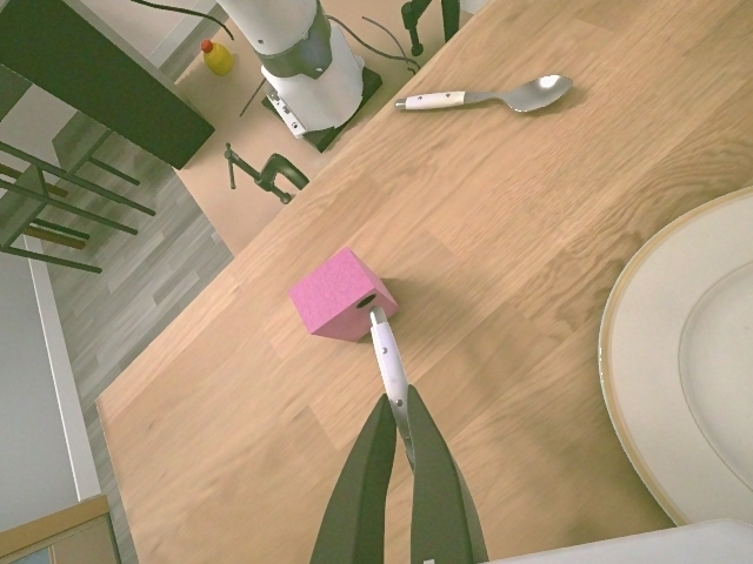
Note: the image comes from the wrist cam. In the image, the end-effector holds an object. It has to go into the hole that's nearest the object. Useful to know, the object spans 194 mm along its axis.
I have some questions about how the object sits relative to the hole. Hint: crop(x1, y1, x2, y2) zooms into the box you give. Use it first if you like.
crop(330, 250, 450, 370)
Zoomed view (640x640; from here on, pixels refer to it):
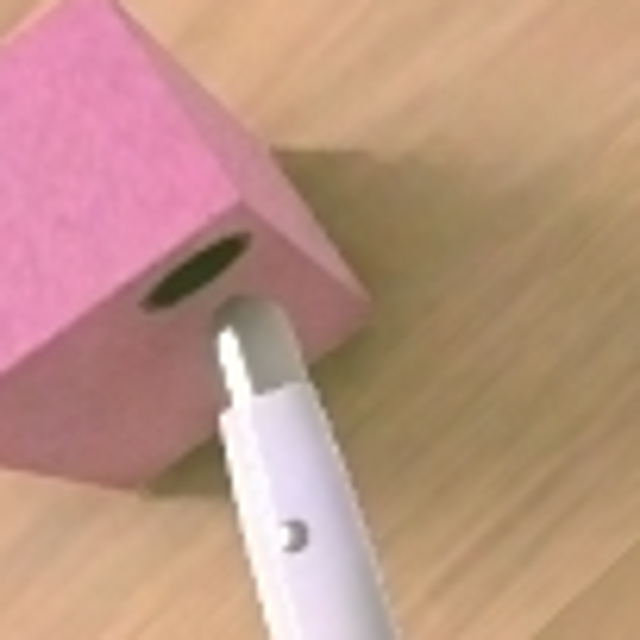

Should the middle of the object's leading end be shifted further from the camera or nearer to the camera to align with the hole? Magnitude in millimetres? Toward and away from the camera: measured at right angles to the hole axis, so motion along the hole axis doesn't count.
Can't tell exactly from this view: somewhere between 11.0 mm nearer and 0.0 mm. I'd look again from closer, or from another side.

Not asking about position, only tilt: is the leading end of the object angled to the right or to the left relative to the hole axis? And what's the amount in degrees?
15° right

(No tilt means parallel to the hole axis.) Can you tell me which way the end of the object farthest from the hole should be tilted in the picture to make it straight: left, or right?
Right

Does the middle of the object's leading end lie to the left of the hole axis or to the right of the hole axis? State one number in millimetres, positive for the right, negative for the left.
+2.6
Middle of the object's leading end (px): (235, 296)
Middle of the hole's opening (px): (197, 272)
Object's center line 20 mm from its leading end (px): (277, 436)
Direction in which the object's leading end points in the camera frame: [-0.27, -0.87, 0.41]
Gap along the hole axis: 5.0 mm
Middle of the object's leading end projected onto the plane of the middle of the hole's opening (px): (217, 267)
